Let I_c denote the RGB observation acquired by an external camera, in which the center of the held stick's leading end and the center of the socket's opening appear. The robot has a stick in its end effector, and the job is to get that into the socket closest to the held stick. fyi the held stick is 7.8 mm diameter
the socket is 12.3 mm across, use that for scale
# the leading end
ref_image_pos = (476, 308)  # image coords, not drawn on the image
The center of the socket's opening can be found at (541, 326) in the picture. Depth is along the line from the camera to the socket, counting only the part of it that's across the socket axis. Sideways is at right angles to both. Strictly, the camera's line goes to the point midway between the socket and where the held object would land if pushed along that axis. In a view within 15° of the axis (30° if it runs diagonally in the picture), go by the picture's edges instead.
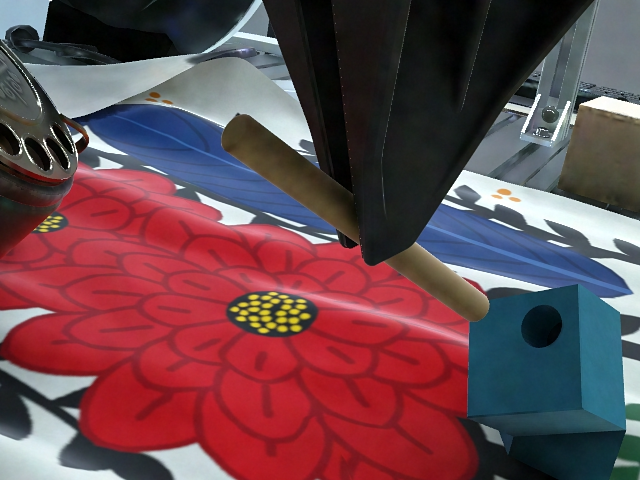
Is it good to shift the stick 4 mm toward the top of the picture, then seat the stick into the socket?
Not yet. Swing the stick's back end 4° toward the bottom of the picture, pivoting on its leading end. Then make that move, and guide it straight in.
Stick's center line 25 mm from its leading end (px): (423, 269)
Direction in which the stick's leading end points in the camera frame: [0.62, 0.41, 0.67]
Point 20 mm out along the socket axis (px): (503, 303)
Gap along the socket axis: 29 mm
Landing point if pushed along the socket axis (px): (532, 339)
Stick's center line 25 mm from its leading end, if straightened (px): (418, 275)
